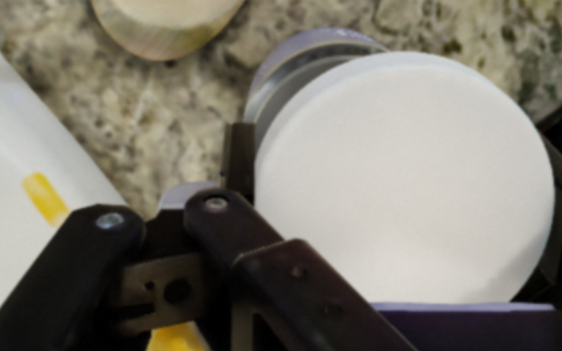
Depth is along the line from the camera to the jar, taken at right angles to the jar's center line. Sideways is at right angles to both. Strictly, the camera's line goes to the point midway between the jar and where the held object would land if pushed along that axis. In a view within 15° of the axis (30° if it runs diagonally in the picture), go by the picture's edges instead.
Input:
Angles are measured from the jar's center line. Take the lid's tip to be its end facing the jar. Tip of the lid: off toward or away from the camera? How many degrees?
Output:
Toward, 5°

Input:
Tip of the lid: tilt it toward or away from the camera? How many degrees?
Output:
Away, 5°

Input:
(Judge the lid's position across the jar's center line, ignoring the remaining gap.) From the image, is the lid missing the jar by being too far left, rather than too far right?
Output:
No

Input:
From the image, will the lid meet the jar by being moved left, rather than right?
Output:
Yes
